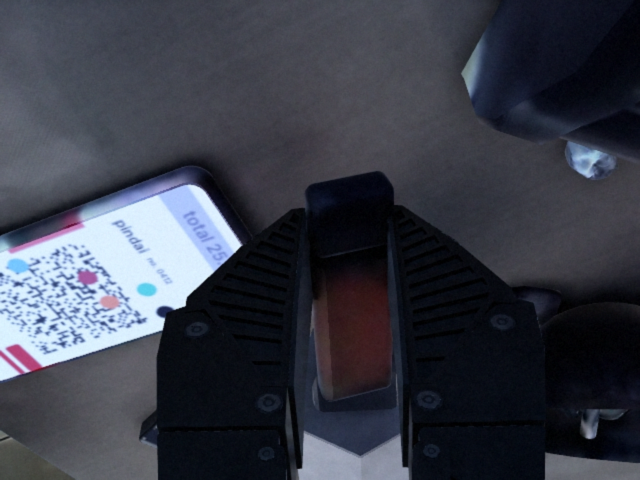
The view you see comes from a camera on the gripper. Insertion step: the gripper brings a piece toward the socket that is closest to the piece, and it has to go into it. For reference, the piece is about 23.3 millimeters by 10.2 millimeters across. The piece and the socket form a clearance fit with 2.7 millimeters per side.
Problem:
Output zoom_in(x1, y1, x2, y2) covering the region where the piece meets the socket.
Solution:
zoom_in(240, 150, 560, 470)
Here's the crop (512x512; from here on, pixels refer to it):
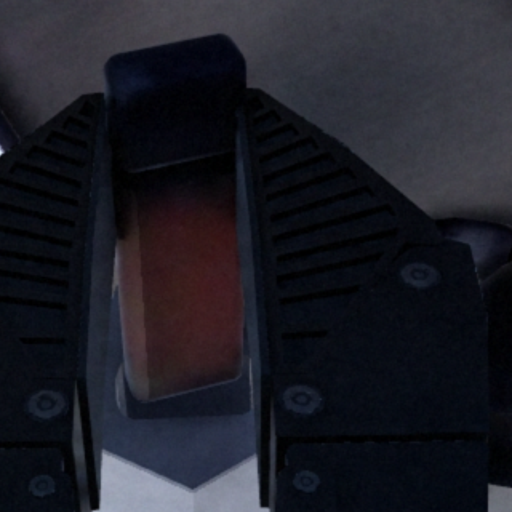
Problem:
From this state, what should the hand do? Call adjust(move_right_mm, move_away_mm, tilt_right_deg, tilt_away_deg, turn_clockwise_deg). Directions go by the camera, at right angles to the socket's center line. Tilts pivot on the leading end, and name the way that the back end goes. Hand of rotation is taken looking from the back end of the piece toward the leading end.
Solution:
adjust(0.4, -0.2, -1, -1, 14)
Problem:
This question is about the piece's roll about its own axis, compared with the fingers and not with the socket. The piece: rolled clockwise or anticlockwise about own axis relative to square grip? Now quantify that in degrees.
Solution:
anticlockwise, 16°
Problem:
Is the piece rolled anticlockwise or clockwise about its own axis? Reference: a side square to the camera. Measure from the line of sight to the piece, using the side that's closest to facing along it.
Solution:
anticlockwise
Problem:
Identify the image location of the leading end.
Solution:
(184, 378)
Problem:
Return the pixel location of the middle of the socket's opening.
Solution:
(186, 385)
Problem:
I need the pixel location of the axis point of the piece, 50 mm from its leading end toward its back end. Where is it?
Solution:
(178, 199)
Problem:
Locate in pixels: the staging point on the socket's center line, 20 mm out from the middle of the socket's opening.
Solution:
(183, 321)
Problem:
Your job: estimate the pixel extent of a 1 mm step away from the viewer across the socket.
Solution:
4.0
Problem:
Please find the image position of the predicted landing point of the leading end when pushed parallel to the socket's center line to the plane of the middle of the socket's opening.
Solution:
(184, 384)
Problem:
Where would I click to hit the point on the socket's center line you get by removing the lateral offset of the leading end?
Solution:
(186, 379)
